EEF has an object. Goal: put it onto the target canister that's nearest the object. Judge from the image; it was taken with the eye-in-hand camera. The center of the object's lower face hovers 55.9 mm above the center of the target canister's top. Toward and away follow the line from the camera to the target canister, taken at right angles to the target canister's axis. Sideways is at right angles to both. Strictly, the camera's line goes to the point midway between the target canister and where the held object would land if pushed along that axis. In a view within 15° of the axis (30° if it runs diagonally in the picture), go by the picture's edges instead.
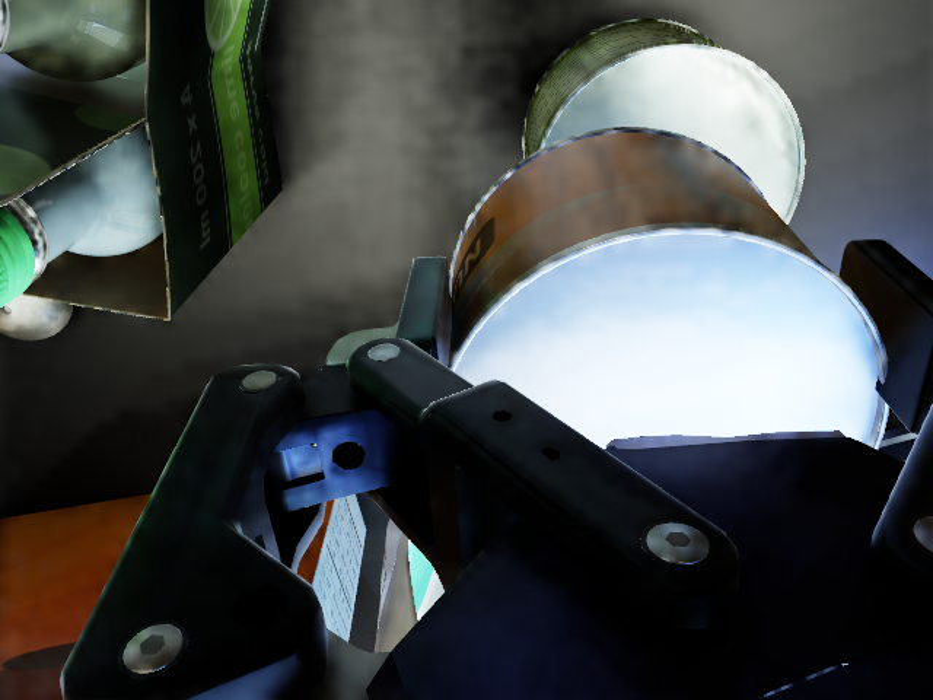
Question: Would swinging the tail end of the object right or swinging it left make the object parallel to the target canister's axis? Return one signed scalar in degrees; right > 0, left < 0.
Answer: +1

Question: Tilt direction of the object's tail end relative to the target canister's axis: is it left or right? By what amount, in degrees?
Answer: Left, 1 deg

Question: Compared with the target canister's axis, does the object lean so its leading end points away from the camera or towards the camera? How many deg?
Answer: Towards, 1 deg
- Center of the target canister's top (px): (666, 187)
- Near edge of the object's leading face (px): (537, 149)
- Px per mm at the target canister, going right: 3.3
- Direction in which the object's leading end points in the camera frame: [0.02, -0.52, 0.86]
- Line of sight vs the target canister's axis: 22 deg
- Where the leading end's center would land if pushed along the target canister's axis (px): (587, 216)
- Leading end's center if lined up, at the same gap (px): (712, 257)
